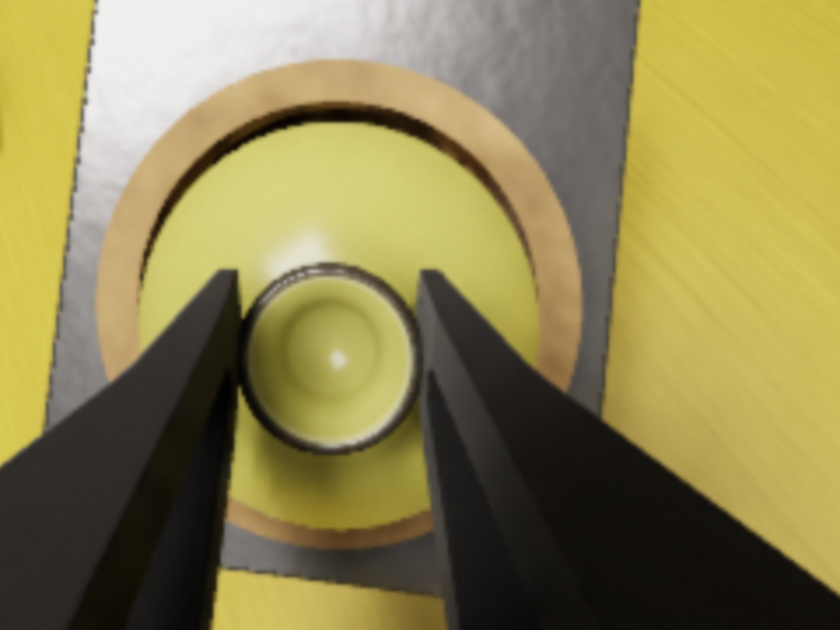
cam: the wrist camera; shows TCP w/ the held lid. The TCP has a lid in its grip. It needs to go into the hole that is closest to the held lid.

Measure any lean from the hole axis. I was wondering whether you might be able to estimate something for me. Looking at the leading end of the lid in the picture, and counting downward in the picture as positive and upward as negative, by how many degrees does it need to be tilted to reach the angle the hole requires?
-2°

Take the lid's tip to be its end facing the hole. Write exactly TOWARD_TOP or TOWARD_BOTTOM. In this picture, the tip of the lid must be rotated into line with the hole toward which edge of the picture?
TOWARD_TOP

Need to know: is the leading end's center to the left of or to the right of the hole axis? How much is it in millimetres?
0 mm

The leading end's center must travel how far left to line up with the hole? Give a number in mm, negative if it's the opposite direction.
0

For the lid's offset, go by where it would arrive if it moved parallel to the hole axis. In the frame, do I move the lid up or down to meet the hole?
up

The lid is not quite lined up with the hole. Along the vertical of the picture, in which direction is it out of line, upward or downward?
Downward

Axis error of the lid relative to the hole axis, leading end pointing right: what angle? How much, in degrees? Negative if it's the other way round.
1

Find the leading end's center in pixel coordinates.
(336, 320)

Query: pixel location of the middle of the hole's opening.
(335, 300)

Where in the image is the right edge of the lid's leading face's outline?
(537, 322)

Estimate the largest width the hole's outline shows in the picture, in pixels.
404

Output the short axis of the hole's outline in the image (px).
396

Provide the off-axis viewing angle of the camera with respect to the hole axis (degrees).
11

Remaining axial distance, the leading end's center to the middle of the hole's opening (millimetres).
Unclear when looking along the axis: roughly 0 to 9 mm. A look from the side would settle it.

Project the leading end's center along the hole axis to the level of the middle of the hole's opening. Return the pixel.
(336, 318)

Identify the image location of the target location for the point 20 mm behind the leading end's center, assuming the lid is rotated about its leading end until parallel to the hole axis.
(333, 345)
